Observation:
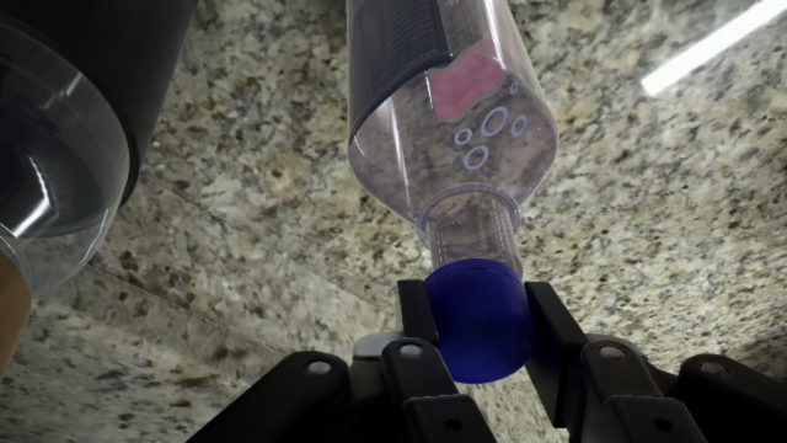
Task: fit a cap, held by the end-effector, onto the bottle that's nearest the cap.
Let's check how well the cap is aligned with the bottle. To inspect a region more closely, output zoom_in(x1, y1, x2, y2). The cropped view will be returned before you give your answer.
zoom_in(380, 210, 570, 400)
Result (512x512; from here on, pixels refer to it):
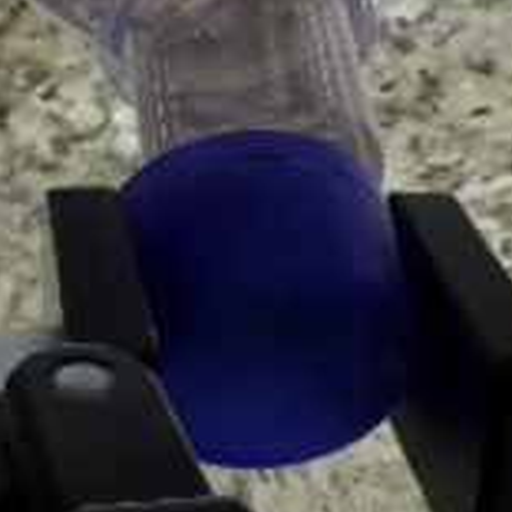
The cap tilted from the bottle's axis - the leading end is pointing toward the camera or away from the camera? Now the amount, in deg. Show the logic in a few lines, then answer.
If it were straight, the cap would be seen about 54° from end-on
It's seen about 47° from end-on
Its rear end leans 54 - 47 = 7° toward the camera, so its leading end points away from the camera
Final answer: away, 7°
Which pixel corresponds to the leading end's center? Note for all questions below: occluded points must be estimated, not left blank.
x=242, y=235
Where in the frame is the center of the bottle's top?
x=264, y=181
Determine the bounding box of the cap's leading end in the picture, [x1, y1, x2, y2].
[98, 127, 388, 331]
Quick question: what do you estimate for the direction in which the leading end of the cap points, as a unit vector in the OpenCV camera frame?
[-0.03, -0.63, 0.77]
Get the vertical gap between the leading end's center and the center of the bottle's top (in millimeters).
6.0 mm
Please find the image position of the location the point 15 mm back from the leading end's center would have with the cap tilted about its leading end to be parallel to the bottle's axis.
x=265, y=360
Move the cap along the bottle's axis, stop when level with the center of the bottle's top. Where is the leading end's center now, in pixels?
x=234, y=189
